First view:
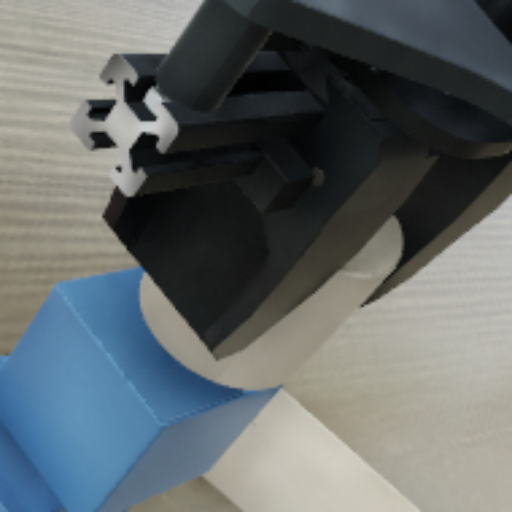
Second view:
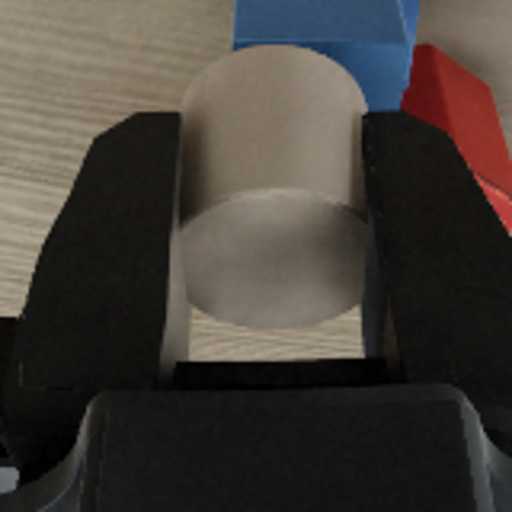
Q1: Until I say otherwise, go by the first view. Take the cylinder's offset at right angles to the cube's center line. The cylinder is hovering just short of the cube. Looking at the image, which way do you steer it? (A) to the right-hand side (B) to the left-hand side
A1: B
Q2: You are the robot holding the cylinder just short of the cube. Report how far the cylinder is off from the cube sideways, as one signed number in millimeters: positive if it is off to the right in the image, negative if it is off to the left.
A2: +4.4 mm
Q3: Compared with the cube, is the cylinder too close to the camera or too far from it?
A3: Too far
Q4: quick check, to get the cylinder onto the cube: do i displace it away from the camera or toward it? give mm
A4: toward the camera, 5.4 mm
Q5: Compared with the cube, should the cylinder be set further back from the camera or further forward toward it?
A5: Further forward
